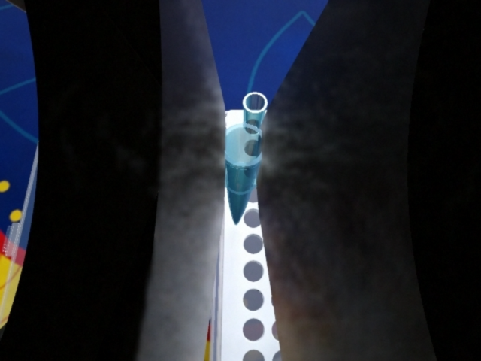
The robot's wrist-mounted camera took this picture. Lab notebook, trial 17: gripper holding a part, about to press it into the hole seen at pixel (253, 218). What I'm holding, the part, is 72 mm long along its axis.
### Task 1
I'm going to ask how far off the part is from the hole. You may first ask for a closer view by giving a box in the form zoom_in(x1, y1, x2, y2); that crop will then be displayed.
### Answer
zoom_in(180, 170, 280, 270)
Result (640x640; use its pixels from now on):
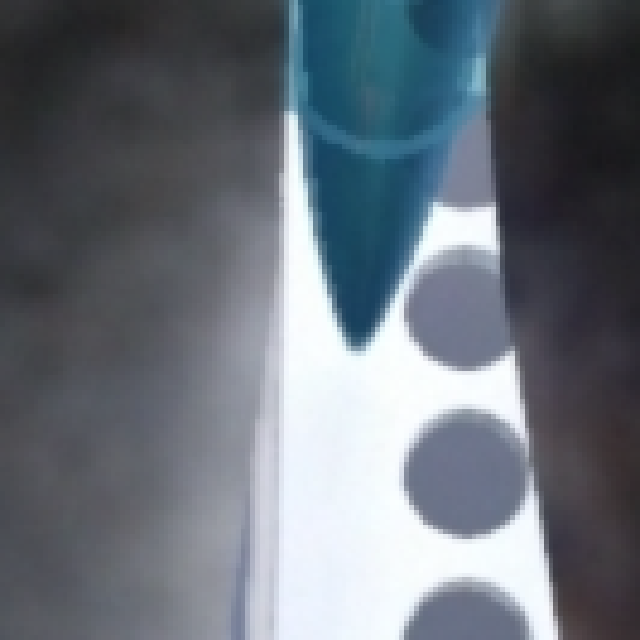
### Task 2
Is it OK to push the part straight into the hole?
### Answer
Not yet. Move the part 6.9 mm to the right and 2.8 mm toward the top of the picture. Then guide it straight in.
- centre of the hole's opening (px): (465, 308)
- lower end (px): (356, 342)
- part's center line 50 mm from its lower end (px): (382, 70)
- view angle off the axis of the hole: 14°
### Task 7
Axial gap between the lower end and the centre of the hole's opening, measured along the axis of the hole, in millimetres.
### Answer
Can't tell exactly from nearly end-on: roughly 0 to 6 mm. A look from the side would settle it.
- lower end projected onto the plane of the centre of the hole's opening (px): (356, 351)
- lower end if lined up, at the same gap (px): (467, 298)
